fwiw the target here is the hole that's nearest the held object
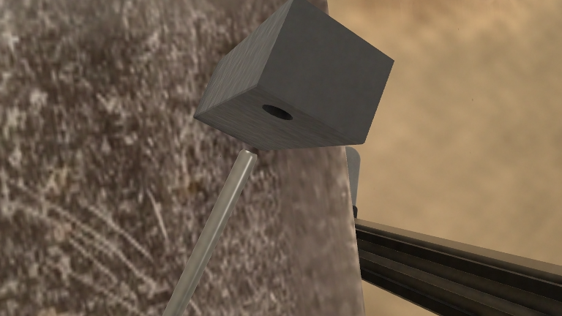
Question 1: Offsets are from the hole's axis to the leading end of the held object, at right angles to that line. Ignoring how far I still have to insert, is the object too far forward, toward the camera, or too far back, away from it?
It's too far back.
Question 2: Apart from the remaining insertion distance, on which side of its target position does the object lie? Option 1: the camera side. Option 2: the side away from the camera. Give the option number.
2
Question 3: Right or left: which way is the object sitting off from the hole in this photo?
left
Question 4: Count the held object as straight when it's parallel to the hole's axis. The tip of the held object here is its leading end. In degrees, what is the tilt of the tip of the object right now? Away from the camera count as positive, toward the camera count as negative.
-13°
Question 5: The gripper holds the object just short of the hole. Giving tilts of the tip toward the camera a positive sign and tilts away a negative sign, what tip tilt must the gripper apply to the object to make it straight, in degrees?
-13°
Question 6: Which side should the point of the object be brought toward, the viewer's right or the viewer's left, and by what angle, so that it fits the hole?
The viewer's left, 3°
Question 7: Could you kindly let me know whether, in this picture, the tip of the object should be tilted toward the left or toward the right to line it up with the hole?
The tip should be tilted toward the left.
